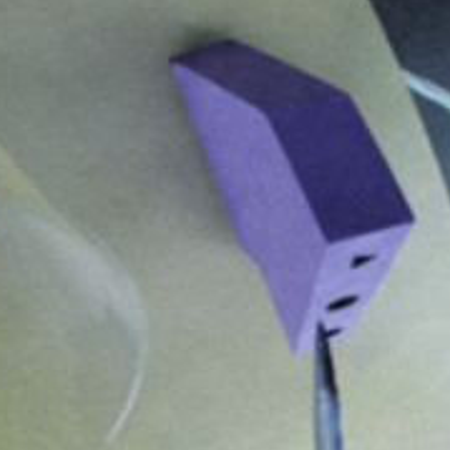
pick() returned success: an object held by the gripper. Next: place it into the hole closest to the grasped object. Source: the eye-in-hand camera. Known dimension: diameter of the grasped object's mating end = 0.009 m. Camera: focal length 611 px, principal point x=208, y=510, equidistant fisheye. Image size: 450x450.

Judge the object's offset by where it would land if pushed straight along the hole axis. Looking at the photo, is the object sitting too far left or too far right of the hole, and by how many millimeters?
Too far left, 8.9 mm
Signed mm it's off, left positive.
8.9 mm
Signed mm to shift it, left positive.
-8.9 mm
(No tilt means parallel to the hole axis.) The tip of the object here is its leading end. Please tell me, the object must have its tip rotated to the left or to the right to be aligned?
To the left.
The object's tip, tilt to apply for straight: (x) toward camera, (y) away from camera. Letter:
x
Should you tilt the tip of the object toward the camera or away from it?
toward
